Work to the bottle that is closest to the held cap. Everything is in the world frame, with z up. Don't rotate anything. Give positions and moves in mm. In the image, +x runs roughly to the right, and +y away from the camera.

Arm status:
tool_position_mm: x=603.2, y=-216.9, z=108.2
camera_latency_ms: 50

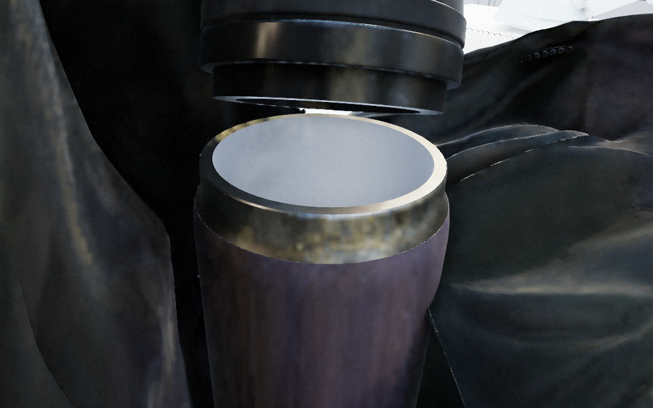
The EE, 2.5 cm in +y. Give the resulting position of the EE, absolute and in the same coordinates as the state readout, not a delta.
x=603.2, y=-191.9, z=108.2

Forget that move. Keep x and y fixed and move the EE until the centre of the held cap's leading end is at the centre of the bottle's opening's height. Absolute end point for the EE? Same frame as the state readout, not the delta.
x=603.2, y=-216.9, z=92.7
